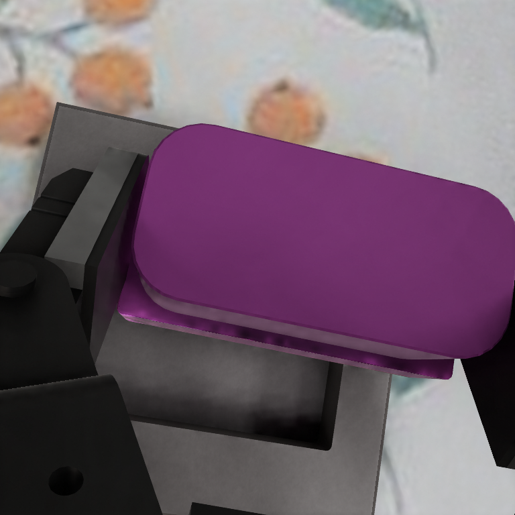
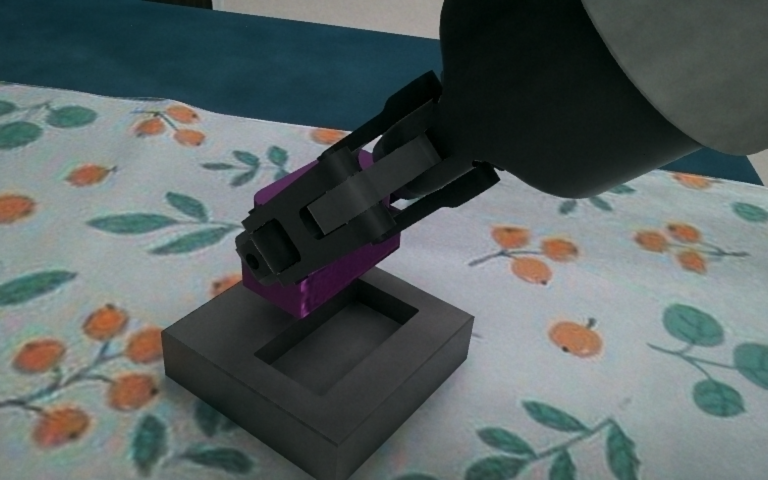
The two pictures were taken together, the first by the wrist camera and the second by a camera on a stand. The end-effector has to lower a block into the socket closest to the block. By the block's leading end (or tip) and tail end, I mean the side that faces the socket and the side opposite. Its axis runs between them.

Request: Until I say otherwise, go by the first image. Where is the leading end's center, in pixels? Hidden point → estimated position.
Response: (285,276)
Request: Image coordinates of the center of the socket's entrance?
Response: (207,355)
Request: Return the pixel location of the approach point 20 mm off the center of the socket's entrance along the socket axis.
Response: (214,356)
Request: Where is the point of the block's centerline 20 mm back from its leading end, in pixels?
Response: (304,262)
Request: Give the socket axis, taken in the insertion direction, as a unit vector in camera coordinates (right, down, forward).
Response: [-0.15, 0.15, 0.98]
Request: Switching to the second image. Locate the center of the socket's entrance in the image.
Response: (340,331)
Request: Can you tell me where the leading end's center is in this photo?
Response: (324,265)
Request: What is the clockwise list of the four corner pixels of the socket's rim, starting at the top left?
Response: (252,354), (356,277), (420,310), (320,397)
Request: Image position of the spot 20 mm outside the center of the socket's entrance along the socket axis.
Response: (342,293)
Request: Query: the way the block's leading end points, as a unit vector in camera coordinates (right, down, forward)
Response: [-0.05, 0.82, 0.57]
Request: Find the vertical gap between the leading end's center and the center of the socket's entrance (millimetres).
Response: 17
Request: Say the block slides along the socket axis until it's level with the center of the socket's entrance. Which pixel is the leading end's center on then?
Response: (322,296)
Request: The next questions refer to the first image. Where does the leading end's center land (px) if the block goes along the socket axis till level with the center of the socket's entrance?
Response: (271,284)
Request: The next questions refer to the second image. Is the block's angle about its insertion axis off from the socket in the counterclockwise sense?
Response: No.
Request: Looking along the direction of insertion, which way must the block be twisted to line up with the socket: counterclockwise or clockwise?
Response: counterclockwise
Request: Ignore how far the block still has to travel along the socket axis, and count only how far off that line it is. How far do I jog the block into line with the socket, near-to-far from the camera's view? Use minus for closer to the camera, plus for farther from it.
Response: -22 mm
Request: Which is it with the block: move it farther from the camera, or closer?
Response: Move it closer to the camera, 22 mm.
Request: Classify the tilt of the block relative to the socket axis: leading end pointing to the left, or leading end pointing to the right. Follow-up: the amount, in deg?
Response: 1 deg right
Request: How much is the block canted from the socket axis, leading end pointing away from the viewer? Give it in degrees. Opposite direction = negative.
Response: 0
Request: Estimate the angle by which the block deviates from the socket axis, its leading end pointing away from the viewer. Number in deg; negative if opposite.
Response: 0
